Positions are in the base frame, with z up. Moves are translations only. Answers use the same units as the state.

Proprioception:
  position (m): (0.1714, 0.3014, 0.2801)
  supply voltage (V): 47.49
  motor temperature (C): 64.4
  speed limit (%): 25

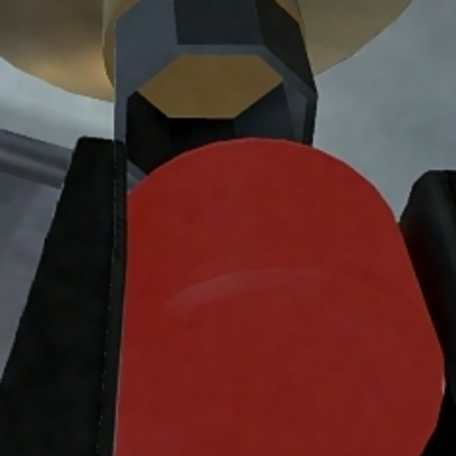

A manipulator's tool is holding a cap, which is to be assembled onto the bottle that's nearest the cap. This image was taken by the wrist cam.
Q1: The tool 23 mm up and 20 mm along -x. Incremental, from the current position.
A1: (-0.0200, 0.0000, 0.0230)
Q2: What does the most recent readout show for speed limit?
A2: 25%
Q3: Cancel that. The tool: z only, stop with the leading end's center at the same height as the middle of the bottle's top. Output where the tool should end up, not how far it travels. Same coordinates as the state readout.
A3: (0.1714, 0.3014, 0.2587)
